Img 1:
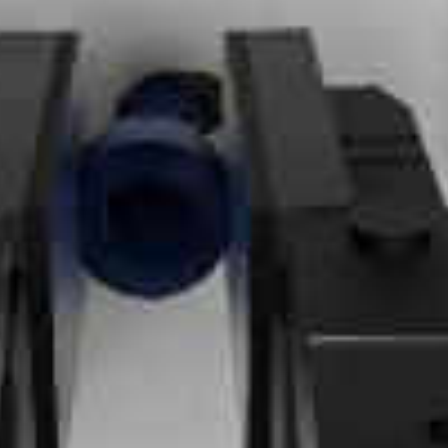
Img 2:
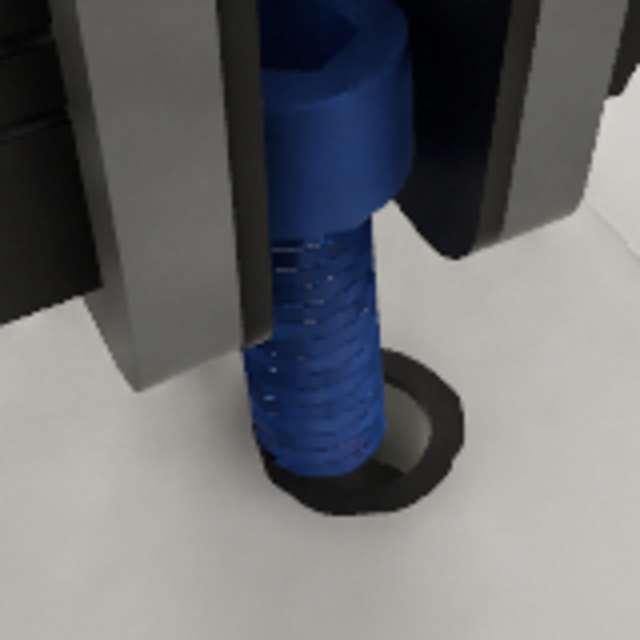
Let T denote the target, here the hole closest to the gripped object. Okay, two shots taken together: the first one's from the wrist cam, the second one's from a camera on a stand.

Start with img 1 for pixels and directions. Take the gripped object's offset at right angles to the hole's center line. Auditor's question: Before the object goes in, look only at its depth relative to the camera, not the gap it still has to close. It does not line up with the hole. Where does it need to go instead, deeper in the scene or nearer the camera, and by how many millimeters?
Deeper in the scene, 0.8 mm
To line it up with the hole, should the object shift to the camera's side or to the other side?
the other side
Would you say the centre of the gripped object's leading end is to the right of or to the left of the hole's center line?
Left
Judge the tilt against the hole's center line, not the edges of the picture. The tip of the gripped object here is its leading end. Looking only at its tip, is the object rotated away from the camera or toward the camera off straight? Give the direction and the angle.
Away from the camera, 6°
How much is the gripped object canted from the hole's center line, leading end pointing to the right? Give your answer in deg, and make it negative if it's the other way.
-1
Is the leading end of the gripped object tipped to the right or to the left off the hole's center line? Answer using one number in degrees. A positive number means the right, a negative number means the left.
-1
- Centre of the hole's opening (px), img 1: (182, 136)
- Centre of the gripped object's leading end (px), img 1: (156, 129)
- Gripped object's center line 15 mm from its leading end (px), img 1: (154, 175)
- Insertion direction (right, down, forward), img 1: [0.01, -0.18, 0.98]
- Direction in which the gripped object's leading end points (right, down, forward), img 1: [0.00, -0.07, 1.00]
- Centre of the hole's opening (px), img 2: (359, 426)
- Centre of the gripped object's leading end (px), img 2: (320, 425)
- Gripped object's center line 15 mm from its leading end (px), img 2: (303, 240)
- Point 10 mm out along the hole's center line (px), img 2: (358, 322)
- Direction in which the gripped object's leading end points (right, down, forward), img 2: [0.03, 0.79, 0.61]
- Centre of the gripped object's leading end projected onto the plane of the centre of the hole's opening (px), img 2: (320, 430)
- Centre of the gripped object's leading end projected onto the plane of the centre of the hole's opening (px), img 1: (156, 127)
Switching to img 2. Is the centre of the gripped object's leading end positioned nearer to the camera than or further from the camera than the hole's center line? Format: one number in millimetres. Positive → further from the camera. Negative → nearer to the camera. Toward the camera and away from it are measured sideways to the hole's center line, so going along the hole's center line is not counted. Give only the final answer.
-0.2
